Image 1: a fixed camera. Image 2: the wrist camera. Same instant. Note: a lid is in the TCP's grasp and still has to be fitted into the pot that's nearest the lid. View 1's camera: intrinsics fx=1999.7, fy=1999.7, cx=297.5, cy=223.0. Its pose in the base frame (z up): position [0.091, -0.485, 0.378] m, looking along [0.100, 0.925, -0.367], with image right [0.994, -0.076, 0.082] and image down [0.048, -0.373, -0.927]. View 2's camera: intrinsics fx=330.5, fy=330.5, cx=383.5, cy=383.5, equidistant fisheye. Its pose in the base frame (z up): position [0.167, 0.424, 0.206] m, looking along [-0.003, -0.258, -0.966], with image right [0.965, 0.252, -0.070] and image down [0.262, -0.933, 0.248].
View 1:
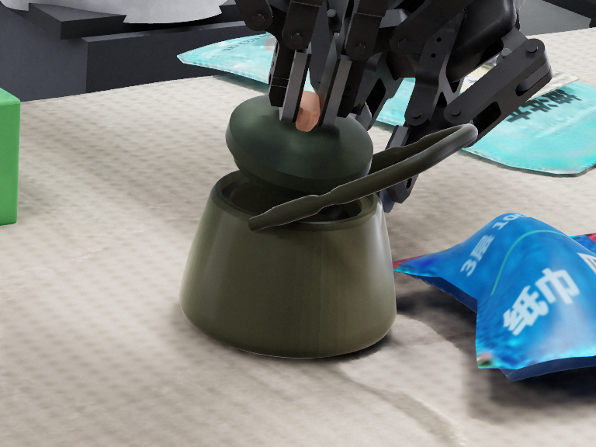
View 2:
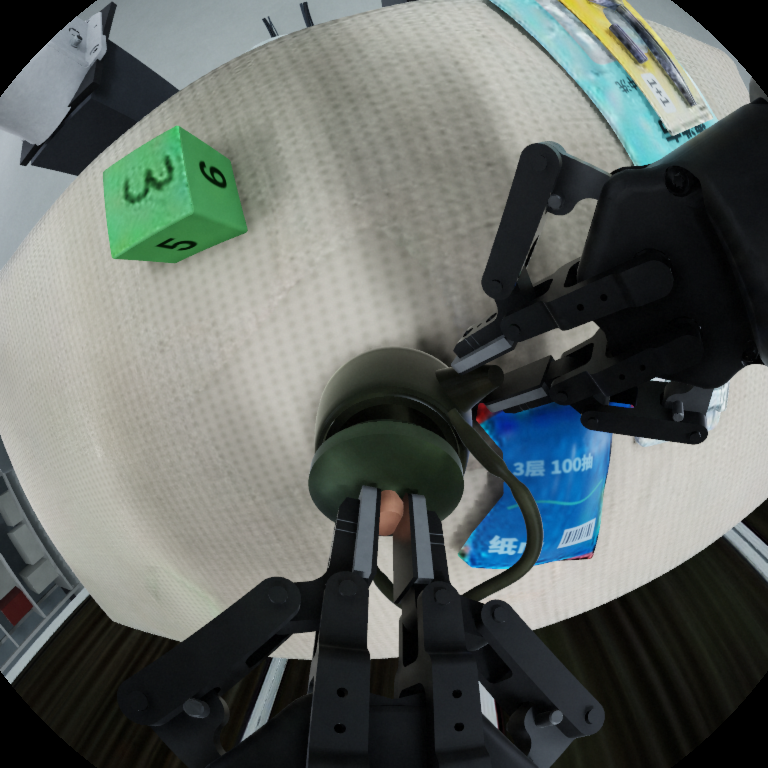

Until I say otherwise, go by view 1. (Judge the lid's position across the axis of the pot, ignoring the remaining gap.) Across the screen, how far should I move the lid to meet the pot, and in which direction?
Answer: 2 mm to the right
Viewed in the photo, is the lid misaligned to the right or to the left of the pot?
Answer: Left
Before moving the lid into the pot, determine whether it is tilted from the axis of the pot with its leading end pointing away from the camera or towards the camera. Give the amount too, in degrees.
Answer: Away, 14°
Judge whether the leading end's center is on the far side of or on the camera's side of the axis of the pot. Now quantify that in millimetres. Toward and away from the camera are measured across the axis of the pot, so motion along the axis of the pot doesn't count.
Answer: Far side, 4 mm
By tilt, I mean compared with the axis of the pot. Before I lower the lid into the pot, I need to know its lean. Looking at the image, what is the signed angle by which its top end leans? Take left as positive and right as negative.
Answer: -8°
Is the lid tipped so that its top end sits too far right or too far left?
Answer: right
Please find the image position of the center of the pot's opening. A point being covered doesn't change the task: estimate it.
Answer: [297, 193]
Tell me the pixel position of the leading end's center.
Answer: [294, 162]
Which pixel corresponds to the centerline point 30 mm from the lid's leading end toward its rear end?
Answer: [309, 107]
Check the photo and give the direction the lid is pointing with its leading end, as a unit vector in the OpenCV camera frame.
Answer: [-0.21, 0.79, 0.57]
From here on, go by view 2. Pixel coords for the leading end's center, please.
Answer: [386, 468]
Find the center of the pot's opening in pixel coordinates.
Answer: [389, 463]
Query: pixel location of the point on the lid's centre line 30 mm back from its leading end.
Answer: [385, 522]
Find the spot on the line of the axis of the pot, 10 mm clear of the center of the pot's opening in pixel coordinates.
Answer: [388, 473]
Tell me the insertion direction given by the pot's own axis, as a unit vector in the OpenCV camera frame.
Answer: [0.07, -0.25, 0.97]
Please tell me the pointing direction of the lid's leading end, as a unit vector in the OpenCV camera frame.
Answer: [0.02, -0.50, 0.86]
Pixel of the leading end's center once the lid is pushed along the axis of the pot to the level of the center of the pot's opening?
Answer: [388, 456]
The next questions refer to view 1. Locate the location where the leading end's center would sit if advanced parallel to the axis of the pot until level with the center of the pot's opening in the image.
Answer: [292, 189]
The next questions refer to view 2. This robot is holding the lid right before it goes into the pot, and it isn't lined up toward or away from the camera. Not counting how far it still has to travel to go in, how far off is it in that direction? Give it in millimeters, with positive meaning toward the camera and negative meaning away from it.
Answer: +4 mm
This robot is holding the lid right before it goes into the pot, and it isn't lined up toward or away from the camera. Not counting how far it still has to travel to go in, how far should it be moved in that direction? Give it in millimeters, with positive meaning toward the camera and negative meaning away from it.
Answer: -4 mm
